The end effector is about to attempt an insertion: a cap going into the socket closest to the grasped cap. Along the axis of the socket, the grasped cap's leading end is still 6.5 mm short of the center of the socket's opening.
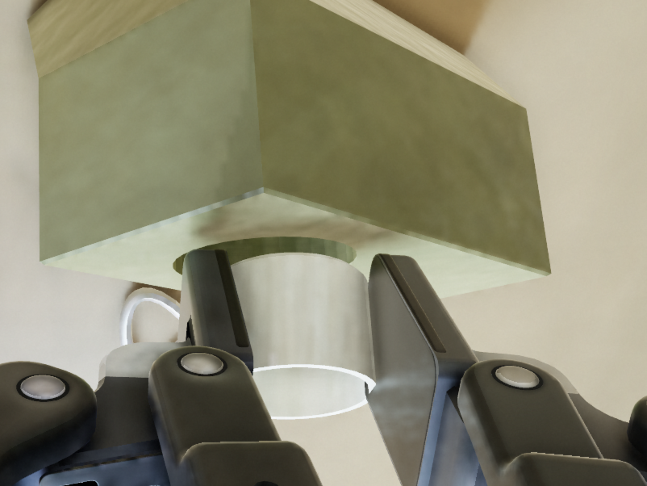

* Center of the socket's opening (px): (263, 261)
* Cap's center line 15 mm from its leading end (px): (291, 372)
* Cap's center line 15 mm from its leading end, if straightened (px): (293, 376)
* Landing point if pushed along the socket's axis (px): (283, 246)
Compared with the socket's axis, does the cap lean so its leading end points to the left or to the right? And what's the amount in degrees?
Right, 1°
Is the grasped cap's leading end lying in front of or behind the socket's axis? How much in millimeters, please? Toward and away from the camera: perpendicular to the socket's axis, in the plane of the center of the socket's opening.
In front, 9.7 mm
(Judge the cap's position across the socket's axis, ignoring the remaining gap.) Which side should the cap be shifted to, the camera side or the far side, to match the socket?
The far side, 9.7 mm.
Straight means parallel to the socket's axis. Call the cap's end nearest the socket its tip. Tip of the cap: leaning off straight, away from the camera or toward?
Away
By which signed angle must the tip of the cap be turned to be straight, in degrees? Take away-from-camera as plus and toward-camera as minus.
-11°
